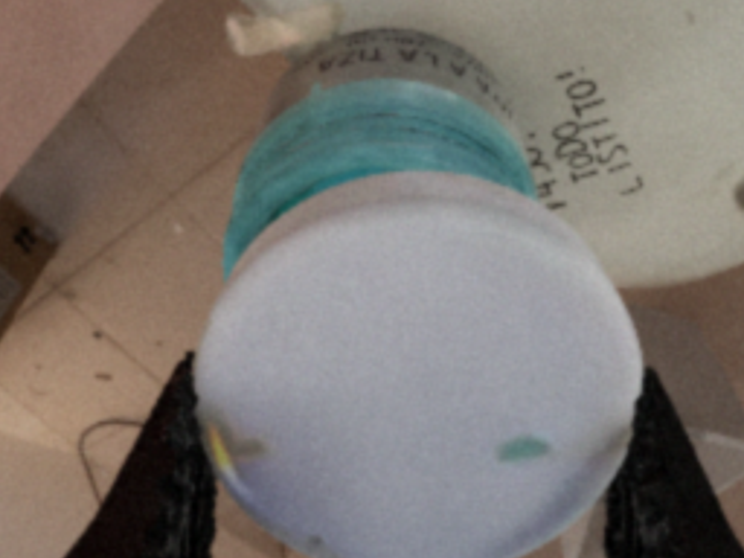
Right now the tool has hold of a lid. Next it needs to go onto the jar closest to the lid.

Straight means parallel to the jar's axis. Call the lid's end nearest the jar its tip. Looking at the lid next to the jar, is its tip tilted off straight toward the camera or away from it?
Its tip is tilted off away from the camera.
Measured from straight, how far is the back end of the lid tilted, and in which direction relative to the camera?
13.0°, toward the camera
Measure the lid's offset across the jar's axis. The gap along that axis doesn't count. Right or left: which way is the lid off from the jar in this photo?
It's off to the right.
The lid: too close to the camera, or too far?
Too close
